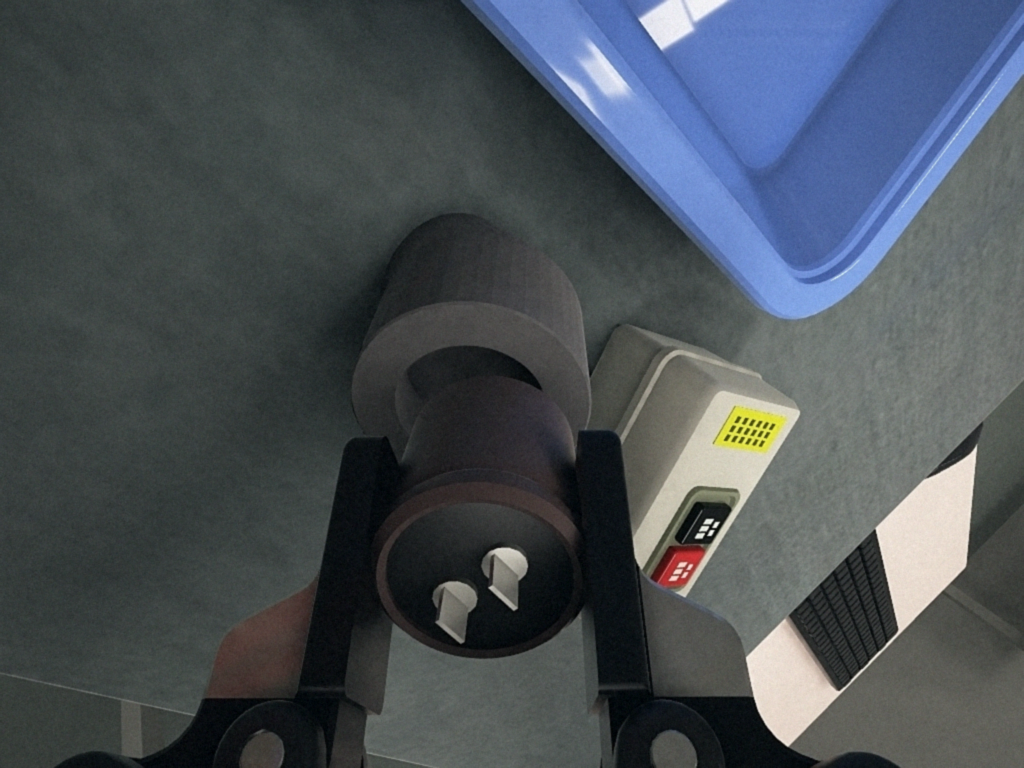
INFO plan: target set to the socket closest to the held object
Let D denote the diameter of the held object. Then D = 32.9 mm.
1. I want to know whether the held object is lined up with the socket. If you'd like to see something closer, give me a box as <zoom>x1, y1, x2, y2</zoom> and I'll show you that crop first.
<zoom>250, 168, 850, 768</zoom>
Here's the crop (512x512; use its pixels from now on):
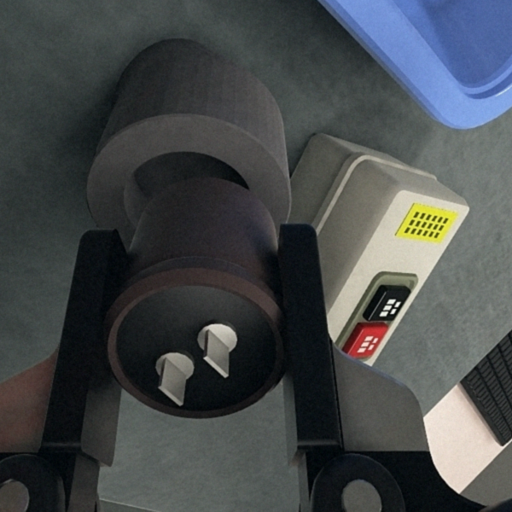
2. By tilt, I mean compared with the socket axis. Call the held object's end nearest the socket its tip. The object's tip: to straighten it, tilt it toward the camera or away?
Toward, by 13°.
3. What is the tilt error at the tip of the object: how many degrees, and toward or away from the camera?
13° away from the camera
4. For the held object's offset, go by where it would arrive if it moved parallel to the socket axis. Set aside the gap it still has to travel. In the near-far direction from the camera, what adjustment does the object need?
Move it farther from the camera.
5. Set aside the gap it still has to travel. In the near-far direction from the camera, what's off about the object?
It's too near the camera.
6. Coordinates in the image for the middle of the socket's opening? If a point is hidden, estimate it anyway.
(188, 205)
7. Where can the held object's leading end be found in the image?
(206, 237)
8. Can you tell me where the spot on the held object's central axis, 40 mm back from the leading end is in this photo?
(195, 358)
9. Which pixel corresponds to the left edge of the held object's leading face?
(138, 229)
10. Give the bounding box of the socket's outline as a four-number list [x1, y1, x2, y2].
[123, 151, 252, 251]
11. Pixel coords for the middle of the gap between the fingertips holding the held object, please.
(201, 246)
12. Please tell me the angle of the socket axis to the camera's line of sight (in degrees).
40°
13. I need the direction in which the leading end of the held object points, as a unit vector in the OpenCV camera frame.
[0.02, -0.41, 0.91]
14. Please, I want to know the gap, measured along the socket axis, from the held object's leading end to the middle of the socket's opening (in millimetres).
15.3 mm
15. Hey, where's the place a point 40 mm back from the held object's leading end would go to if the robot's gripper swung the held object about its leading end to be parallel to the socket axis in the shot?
(193, 393)
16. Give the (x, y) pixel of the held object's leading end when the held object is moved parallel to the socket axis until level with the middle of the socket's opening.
(210, 197)
